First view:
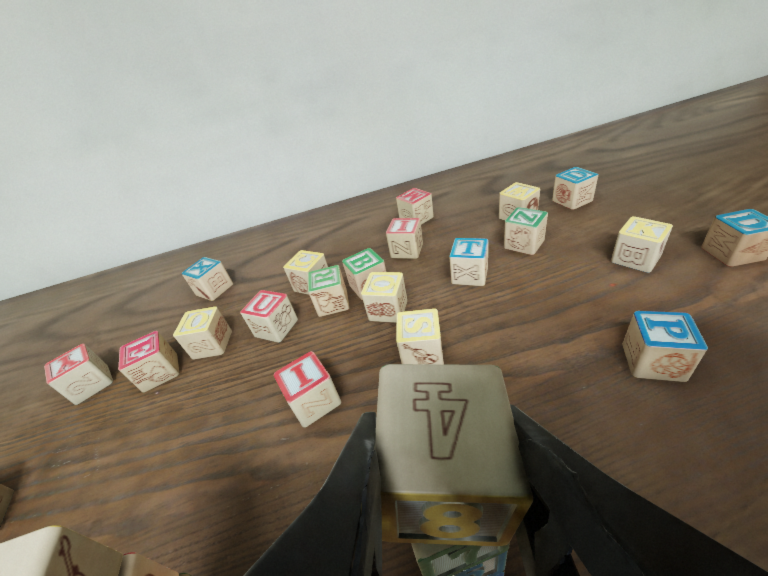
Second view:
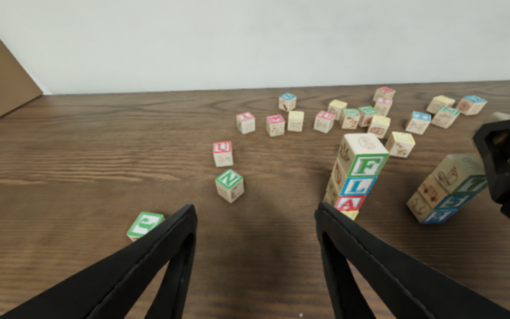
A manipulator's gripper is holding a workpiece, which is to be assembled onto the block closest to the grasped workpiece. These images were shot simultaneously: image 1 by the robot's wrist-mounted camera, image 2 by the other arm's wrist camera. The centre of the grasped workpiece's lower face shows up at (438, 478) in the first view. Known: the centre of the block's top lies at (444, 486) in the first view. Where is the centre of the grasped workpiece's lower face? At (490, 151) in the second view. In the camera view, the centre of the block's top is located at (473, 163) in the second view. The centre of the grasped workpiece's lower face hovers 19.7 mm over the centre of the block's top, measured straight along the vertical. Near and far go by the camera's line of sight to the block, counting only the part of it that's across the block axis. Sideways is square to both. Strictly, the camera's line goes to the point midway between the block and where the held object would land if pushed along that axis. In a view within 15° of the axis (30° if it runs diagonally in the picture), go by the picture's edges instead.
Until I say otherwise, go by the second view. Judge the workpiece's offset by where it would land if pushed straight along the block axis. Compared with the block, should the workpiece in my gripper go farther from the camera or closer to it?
It should go farther from the camera.

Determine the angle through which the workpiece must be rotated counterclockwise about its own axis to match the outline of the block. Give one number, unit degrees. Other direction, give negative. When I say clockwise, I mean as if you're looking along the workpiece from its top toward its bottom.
20

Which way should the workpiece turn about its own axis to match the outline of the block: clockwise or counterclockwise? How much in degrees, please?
counterclockwise, 20°

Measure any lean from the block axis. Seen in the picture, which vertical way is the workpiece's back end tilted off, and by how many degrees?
Down, 6°
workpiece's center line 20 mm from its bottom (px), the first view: (442, 442)
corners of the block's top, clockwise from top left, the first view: (386, 458), (464, 427), (513, 520), (418, 561)
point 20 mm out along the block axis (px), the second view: (488, 148)
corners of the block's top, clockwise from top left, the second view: (447, 154), (474, 153), (502, 174), (471, 175)
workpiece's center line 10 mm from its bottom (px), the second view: (501, 143)
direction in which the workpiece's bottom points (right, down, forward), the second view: [-0.09, 0.71, 0.70]
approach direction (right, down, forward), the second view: [0.03, 0.74, 0.67]
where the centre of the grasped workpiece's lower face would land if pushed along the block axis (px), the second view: (474, 167)
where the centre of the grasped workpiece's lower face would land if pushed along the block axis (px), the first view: (443, 506)

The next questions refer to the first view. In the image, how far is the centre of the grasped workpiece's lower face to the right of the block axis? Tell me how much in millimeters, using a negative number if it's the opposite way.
-1

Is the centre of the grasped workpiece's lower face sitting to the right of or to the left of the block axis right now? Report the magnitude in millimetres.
left, 1 mm
